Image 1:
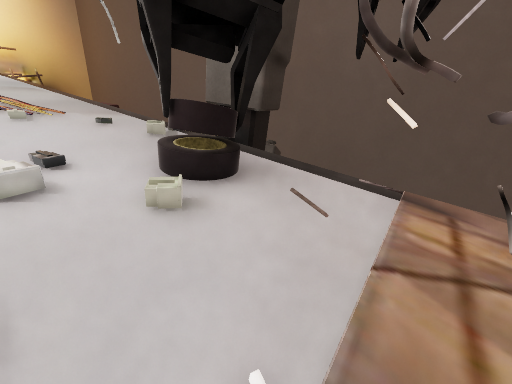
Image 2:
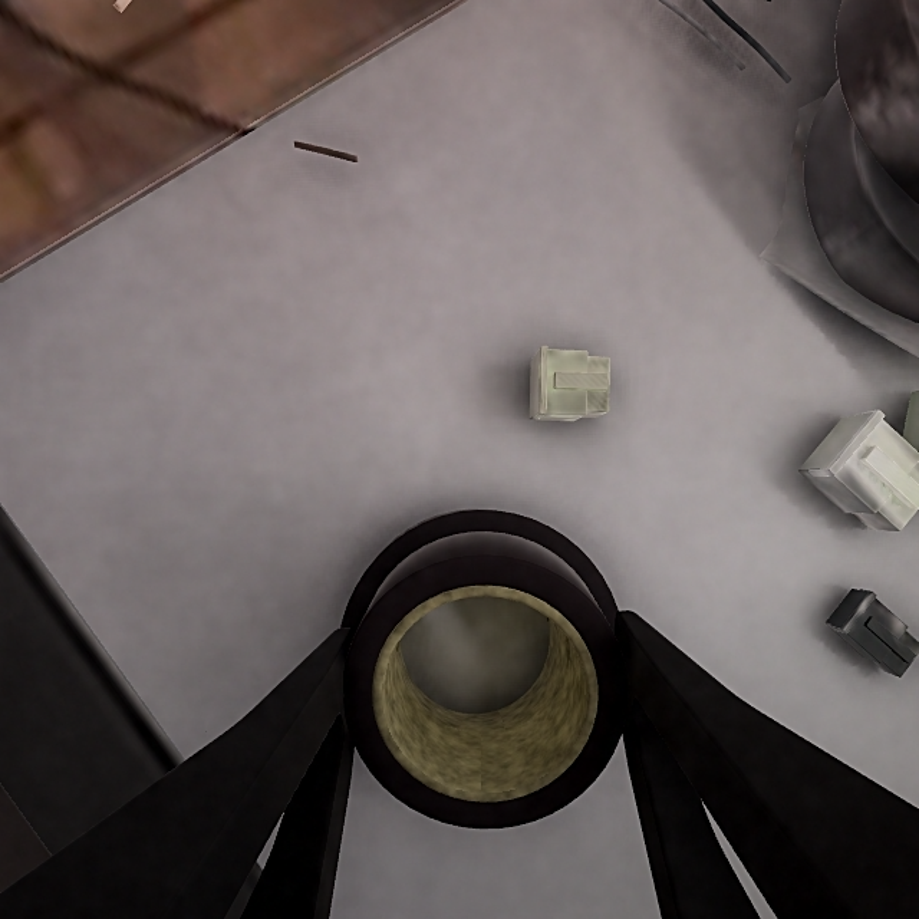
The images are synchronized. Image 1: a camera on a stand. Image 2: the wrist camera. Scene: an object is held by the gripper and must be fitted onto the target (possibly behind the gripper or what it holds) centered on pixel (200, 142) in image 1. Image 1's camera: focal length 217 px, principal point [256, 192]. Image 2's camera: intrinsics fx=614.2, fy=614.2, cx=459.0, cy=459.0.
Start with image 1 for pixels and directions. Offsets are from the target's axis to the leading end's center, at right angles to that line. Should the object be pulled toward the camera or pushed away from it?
pushed
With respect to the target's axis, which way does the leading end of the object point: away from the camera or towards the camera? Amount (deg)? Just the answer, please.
10.1 deg towards
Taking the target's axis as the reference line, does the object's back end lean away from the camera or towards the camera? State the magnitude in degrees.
10.1 deg away
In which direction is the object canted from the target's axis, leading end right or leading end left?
Left
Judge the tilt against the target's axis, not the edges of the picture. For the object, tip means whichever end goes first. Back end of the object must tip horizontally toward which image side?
Left
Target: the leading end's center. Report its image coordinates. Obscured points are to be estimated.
[202, 133]
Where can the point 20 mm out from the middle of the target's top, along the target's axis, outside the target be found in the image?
[201, 115]
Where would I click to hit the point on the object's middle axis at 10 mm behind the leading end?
[203, 119]
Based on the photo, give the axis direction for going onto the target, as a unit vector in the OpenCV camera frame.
[-0.12, 0.90, 0.41]
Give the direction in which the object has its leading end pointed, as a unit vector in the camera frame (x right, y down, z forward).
[-0.15, 0.96, 0.23]
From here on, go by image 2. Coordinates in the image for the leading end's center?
[483, 649]
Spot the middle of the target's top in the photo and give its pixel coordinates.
[483, 656]
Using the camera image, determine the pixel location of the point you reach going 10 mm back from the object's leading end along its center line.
[483, 672]
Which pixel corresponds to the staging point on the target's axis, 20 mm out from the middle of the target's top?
[495, 684]
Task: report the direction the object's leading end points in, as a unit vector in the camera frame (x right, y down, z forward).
[0.03, -0.10, 0.99]
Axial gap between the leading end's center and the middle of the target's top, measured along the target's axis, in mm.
8 mm
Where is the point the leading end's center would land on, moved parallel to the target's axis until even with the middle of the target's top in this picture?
[479, 641]
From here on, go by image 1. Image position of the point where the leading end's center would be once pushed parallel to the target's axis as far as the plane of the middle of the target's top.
[202, 143]
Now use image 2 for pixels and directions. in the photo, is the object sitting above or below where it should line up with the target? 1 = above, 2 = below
1
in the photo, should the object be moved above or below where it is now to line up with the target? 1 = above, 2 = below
2
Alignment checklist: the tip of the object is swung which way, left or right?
right
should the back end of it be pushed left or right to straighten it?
right
